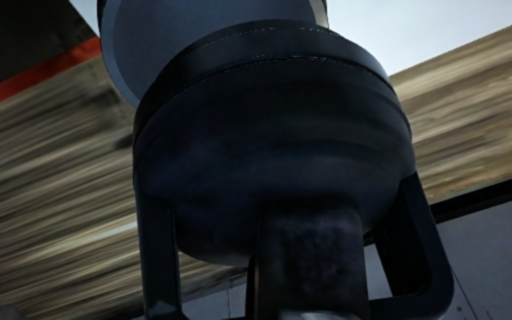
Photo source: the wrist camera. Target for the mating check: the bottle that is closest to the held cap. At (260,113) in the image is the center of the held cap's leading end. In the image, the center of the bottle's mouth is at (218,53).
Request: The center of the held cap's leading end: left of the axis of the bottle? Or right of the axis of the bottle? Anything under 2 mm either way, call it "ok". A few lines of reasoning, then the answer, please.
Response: Leading end at (260,113), bottle at (218,53)
Gap along the axis ≈ 27.1 mm
Pushed straight in, it lands at (251,66)
Its miss has a component of 30.6 px right
Scale that way ≈ 2.83 px/mm
Offset = 30.6 / 2.83 = 10.8 mm
Final answer: Right
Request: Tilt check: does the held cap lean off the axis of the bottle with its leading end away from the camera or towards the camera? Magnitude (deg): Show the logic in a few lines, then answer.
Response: If it were straight, the held cap would be seen about 39° from end-on
It's seen about 49° from end-on
Its tail end leans 49 - 39 = 10° away from the camera, so its leading end points towards the camera
Final answer: 10° towards
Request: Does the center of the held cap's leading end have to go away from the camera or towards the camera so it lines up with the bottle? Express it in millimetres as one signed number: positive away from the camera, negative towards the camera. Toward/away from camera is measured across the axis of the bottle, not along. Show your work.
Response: Leading end at (260,113), bottle at (218,53)
Gap along the axis ≈ 27.1 mm
Pushed straight in, it lands at (251,66)
Its miss has a component of 17.6 px away from the camera
Scale that way ≈ 2.48 px/mm
Offset = 17.6 / 2.48 = 7.1 mm
Final answer: -7.1
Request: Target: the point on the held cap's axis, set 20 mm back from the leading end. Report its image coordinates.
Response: (272,165)
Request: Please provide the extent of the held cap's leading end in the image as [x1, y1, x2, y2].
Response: [146, 20, 370, 174]
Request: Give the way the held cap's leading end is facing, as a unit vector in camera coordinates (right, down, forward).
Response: [-0.15, -0.81, 0.57]
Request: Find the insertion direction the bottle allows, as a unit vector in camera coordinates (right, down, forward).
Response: [-0.12, -0.70, 0.70]
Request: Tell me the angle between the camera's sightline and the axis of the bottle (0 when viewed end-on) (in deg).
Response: 31
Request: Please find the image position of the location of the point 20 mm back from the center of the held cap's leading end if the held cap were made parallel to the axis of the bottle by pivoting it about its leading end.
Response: (270,157)
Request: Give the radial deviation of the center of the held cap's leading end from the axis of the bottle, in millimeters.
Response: 12.9
